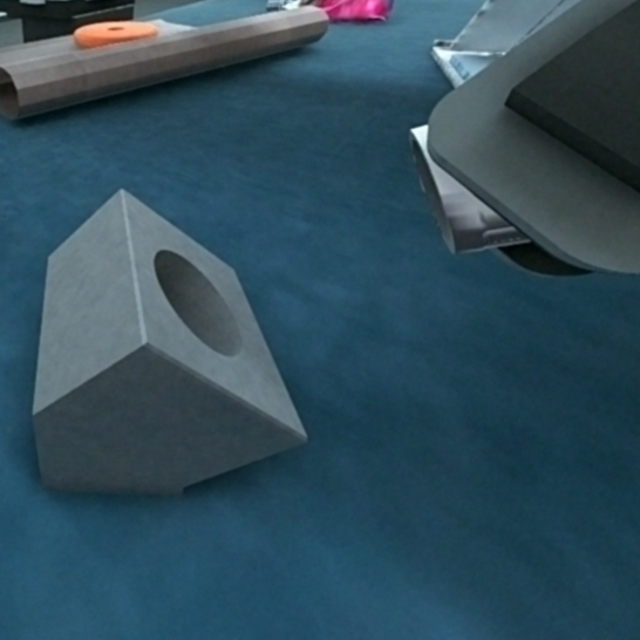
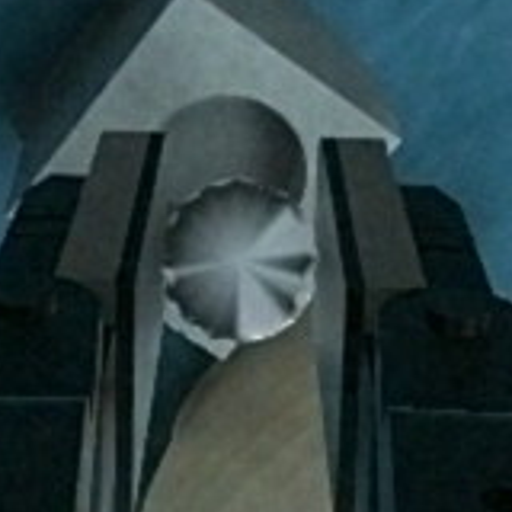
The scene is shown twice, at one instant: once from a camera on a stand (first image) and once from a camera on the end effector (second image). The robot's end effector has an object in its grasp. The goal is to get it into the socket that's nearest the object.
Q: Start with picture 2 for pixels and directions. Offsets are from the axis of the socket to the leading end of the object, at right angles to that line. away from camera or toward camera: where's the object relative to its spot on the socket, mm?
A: toward camera, 4.6 mm
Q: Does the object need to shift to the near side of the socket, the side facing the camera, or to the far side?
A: far
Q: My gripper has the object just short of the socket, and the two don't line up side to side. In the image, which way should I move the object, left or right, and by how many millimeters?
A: Left, 0.9 mm
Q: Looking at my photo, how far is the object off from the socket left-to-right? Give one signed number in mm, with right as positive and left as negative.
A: +0.9 mm
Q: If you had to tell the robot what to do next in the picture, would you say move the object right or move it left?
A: I'd say move it left.
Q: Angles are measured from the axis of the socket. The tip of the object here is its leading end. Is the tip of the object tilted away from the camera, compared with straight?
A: Yes
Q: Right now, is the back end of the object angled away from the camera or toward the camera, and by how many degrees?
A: Toward the camera, 24.7 degrees
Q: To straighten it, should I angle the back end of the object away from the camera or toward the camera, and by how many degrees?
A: Away from the camera, 24.7 degrees
